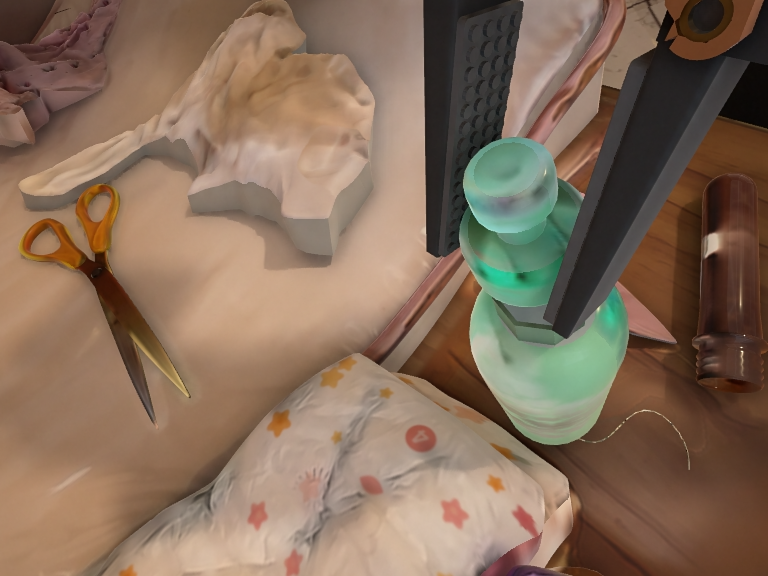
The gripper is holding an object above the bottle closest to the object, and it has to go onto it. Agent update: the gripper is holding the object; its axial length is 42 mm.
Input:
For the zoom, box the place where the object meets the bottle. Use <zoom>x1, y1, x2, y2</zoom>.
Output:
<zoom>380, 70, 680, 370</zoom>
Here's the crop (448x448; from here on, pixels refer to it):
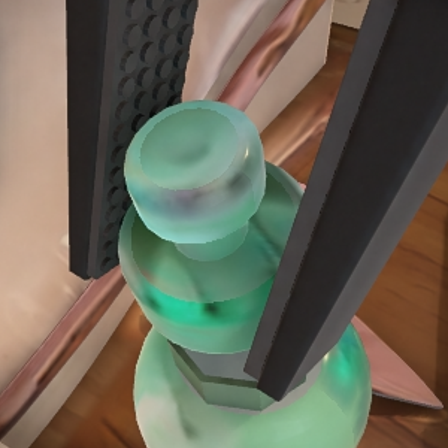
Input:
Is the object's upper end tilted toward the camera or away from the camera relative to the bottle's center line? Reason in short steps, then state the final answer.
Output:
If it were straight, the object would be seen about 28° from end-on
It's seen about 26° from end-on
Its upper end leans 28 - 26 = 2° toward the camera, so its leading end points away from the camera
=> Toward
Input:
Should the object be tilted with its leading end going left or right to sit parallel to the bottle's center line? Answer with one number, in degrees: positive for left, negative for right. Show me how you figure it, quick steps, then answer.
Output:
Leading end at (221, 273)
30 mm back along its center line: (199, 193)
If it were straight, that would be at (209, 183)
The difference has a component of 10.8 px left
At about 6.68 px/mm, that's 10.8 / 6.68 = 1.6 mm
Its upper end leans asin(1.6 / 30) = 3° that way, so its leading end points right
=> 3
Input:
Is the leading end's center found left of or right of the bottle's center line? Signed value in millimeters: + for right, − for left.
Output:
-2.0
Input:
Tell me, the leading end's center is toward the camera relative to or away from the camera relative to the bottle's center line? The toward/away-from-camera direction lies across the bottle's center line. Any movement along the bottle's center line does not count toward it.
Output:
Away
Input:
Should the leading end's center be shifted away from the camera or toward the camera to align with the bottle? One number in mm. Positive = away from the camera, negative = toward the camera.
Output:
-8.2
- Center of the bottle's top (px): (238, 323)
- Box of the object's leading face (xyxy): [137, 198, 316, 354]
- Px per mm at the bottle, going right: 5.4
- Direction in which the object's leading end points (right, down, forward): [0.39, 0.36, 0.85]
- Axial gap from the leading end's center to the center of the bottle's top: 6.1 mm
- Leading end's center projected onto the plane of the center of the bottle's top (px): (223, 287)
